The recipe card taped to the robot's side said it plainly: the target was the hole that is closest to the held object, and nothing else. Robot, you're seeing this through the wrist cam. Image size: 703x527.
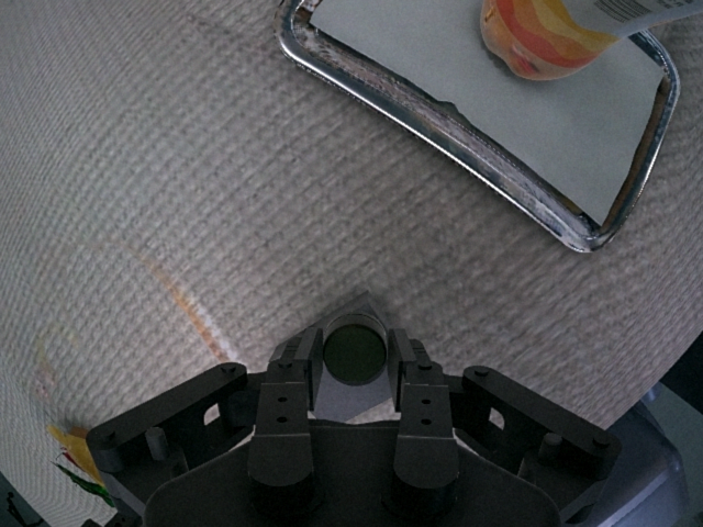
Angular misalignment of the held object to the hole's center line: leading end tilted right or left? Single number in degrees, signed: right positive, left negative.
-0.3
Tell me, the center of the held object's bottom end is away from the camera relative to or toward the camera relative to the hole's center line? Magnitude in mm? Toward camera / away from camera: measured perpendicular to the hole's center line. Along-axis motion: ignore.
toward, 20 mm
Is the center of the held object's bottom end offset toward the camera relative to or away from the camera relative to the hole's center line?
toward
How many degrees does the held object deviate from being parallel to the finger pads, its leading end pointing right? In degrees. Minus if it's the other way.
0.5
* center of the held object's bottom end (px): (355, 339)
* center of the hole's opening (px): (355, 359)
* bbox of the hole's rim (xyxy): [324, 331, 386, 386]
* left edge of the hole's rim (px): (324, 358)
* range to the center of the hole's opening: 20.2 cm
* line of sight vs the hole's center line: 27.3°
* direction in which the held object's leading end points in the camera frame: [0.02, -0.20, 0.98]
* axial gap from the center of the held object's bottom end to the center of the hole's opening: 16 mm
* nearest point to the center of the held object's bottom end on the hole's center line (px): (354, 373)
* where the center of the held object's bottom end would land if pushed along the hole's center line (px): (355, 328)
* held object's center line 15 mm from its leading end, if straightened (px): (354, 352)
